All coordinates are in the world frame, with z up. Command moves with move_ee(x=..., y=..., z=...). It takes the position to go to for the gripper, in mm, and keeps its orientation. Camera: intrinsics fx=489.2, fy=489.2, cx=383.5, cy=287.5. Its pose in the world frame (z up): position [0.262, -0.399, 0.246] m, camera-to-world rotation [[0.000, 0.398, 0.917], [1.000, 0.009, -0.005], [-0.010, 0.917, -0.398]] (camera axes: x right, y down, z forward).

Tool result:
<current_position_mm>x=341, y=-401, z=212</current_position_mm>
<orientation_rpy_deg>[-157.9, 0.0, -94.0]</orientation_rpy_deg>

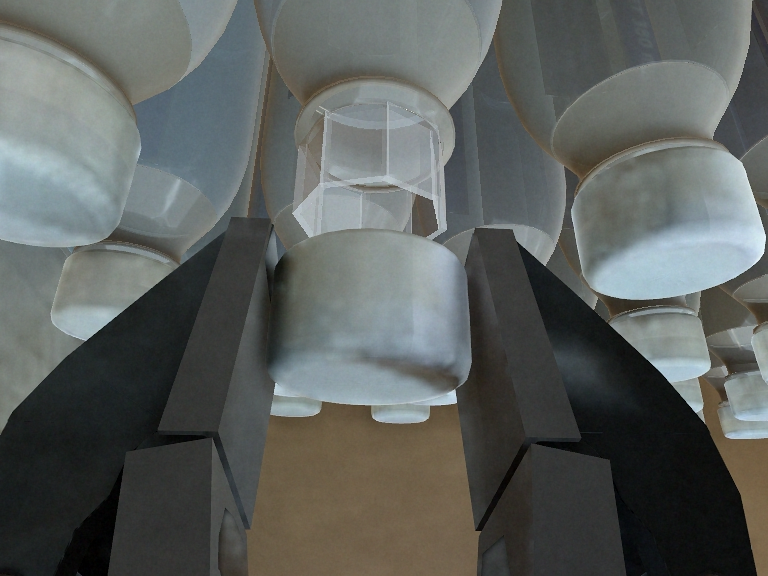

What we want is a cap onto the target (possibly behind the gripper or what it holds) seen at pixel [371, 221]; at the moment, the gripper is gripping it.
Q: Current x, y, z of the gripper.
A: x=341, y=-401, z=212

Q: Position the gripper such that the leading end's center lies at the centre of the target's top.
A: move_ee(x=338, y=-401, z=202)

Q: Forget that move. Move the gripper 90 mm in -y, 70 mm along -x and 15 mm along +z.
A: move_ee(x=271, y=-491, z=227)

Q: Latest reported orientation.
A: [-157.9, 0.0, -94.0]
